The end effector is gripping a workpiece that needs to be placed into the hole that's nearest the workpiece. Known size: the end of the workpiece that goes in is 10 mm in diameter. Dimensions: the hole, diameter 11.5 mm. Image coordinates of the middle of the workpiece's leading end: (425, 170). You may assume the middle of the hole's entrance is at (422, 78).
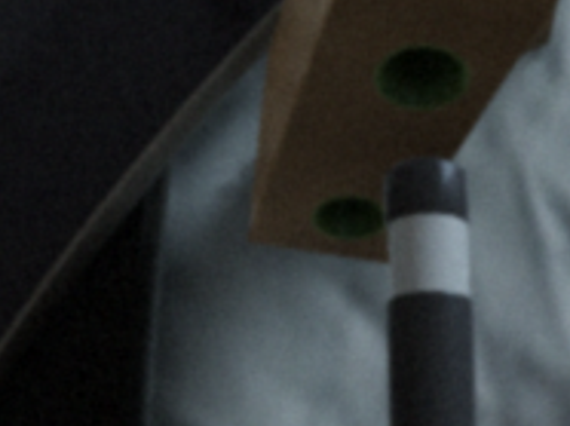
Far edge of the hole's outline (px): (423, 108)
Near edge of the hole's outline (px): (420, 46)
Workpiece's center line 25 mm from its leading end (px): (431, 373)
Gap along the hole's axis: 16 mm
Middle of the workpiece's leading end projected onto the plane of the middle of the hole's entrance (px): (422, 81)
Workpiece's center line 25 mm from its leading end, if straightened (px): (431, 354)
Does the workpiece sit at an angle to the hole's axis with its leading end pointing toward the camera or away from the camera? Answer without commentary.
Toward
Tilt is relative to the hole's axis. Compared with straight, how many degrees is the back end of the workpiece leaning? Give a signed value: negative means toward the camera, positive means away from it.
+16°
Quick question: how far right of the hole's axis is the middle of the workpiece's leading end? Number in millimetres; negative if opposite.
0
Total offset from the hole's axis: 1 mm
